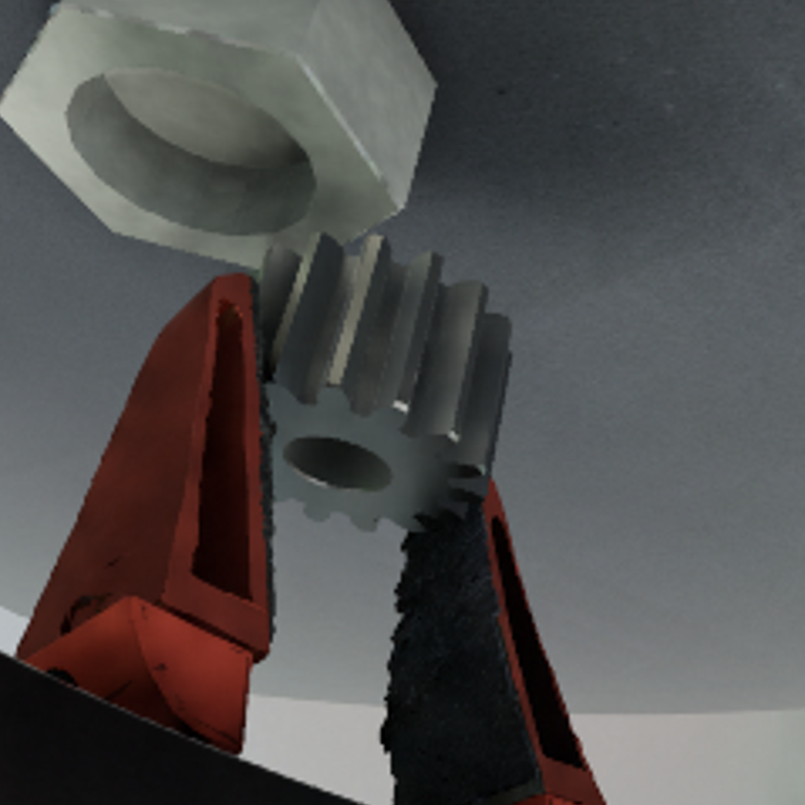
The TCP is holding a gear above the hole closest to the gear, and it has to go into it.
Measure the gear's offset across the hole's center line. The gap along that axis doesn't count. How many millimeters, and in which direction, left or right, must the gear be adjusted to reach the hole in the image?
36.4 mm, left
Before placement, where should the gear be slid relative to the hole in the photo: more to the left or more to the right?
It should be slid more to the left.
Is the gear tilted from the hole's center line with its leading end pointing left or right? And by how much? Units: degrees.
1° right
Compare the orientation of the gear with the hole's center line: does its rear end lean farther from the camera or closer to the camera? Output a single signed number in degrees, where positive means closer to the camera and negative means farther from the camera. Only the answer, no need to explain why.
7
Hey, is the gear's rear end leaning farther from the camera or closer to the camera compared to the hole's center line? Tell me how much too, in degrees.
7° closer
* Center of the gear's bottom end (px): (376, 322)
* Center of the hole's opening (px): (188, 159)
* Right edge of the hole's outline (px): (315, 202)
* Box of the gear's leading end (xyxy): [245, 231, 512, 398]
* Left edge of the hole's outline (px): (65, 116)
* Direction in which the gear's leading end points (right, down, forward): [0.23, -0.70, 0.67]
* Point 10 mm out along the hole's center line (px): (168, 208)
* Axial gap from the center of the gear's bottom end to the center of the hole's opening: 18.3 mm
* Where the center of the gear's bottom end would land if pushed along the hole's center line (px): (402, 225)
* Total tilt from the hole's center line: 7°
